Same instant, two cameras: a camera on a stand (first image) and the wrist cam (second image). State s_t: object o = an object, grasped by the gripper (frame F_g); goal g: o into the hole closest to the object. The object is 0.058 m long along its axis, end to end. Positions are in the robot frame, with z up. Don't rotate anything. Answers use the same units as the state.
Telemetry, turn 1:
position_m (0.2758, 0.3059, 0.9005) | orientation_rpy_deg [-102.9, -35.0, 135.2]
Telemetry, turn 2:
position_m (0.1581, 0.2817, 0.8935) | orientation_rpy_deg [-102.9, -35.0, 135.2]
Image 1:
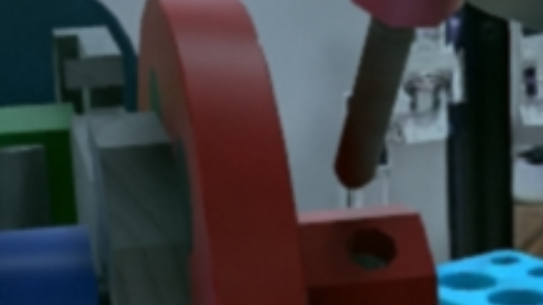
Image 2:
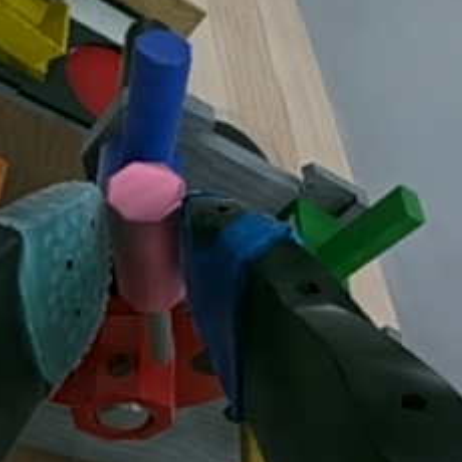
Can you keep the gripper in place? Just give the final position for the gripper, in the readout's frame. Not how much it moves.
(0.1581, 0.2817, 0.8935)
